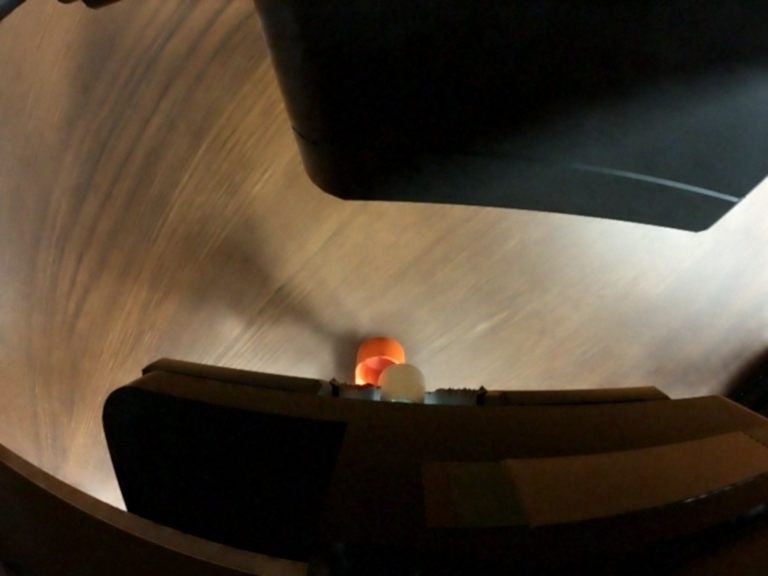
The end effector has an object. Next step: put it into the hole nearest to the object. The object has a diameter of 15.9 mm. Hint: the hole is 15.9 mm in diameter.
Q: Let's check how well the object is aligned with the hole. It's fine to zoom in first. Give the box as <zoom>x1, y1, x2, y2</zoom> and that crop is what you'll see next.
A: <zoom>360, 290, 500, 430</zoom>
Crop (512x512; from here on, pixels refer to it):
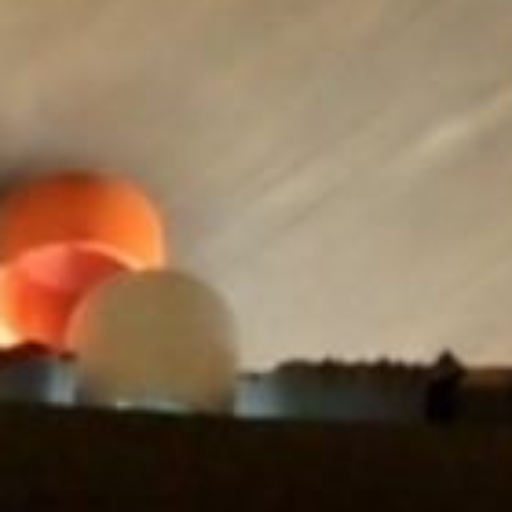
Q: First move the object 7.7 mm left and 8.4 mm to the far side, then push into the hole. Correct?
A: No. Swing the object's back end 14° to the far side, pivoting on its leading end. Then make that move, and guide it straight in.
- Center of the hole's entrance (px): [73, 305]
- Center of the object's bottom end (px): [153, 339]
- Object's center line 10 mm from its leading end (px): [152, 400]
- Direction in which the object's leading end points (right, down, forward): [0.05, -0.30, 0.95]
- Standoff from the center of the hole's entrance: 12.9 mm
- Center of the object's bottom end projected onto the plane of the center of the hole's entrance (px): [151, 245]
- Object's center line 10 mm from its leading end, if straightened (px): [154, 421]
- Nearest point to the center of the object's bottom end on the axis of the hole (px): [69, 398]
